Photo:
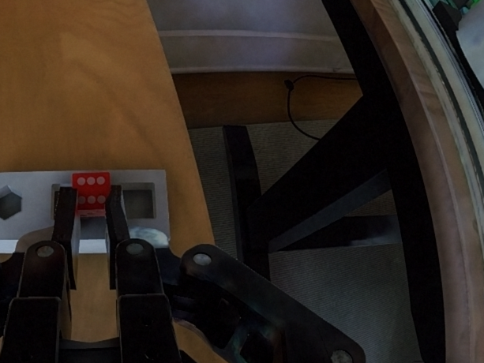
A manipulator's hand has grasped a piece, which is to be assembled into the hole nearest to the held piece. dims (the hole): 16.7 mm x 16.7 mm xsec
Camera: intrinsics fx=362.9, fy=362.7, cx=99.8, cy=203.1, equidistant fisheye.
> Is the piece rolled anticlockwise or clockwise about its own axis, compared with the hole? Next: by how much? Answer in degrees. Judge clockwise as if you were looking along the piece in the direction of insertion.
1° anticlockwise

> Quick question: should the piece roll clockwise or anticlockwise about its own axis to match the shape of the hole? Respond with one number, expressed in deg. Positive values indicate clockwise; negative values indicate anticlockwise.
1

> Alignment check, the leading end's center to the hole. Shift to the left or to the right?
left

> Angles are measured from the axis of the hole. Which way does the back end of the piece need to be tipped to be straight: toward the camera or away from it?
The back end needs to be tipped away from the camera.

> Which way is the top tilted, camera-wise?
Toward the camera.

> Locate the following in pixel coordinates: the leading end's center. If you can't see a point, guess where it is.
(92, 199)

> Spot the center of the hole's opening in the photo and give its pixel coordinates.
(70, 201)

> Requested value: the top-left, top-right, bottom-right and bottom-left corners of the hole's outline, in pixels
(51, 183), (89, 183), (89, 219), (50, 220)

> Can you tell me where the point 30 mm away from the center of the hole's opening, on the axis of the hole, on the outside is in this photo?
(62, 173)

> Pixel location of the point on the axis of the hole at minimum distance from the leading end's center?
(69, 198)

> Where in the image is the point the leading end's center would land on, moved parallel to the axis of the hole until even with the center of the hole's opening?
(92, 202)

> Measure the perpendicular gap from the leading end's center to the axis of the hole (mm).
9.9
